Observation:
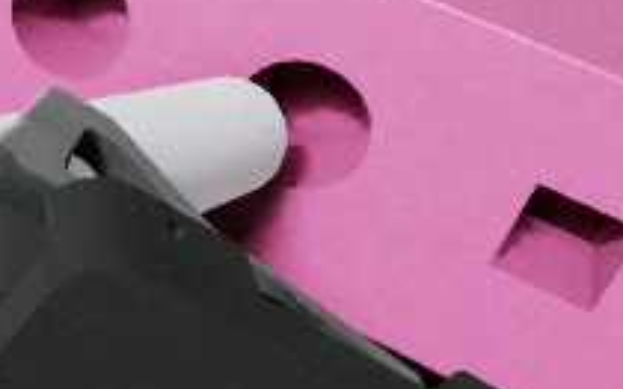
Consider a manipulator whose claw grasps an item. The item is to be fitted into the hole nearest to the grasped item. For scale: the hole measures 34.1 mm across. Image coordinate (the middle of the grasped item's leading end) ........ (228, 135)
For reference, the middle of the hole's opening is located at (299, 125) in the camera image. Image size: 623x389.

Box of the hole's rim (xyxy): [232, 60, 371, 189]
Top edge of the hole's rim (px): (307, 61)
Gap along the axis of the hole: 11.3 mm
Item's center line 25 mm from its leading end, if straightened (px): (198, 174)
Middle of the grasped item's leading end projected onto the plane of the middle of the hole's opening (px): (240, 119)
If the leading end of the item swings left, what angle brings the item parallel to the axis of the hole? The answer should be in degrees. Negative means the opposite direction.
7
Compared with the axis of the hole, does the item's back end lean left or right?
Left
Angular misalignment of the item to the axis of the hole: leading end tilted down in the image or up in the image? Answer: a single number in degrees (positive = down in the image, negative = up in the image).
13
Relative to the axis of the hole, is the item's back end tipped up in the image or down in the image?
Up
